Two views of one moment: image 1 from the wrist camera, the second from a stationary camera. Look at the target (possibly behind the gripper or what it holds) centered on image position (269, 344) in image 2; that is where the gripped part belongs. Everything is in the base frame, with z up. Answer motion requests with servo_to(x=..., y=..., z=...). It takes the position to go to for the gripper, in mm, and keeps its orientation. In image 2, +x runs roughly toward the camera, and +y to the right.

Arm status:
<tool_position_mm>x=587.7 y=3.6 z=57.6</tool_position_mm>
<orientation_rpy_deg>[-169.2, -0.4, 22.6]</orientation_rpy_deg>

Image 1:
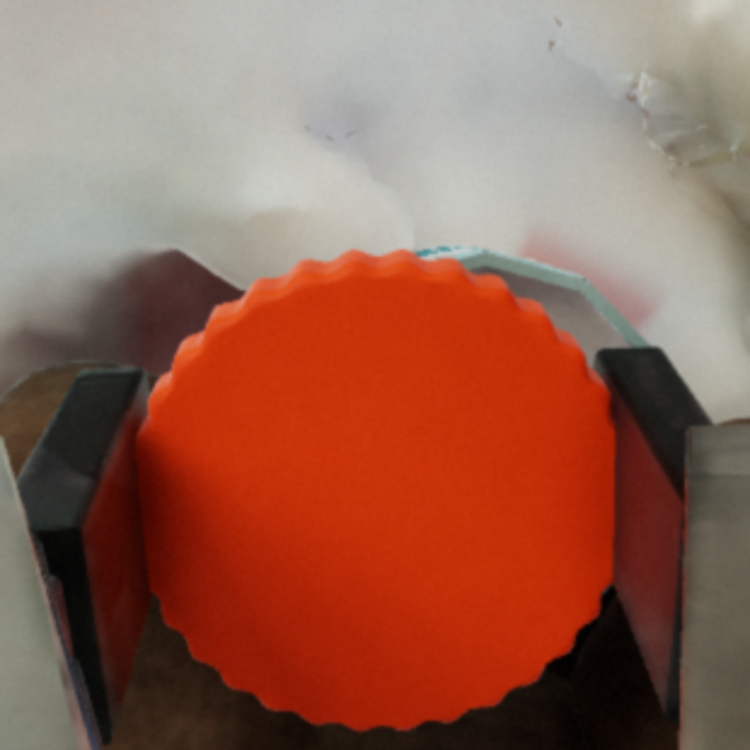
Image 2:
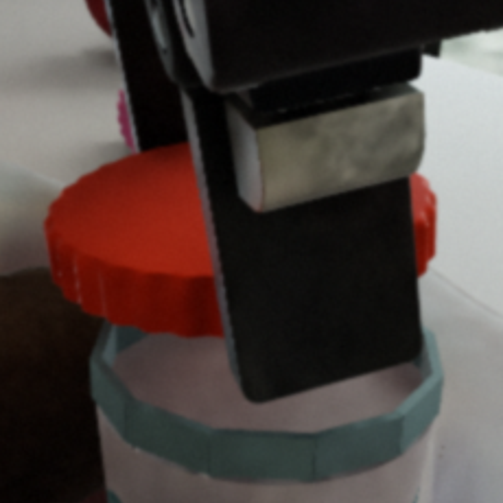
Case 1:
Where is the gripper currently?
x=587.7 y=3.6 z=57.6
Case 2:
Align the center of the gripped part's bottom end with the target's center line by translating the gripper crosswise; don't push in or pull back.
servo_to(x=598.3, y=8.6, z=57.6)
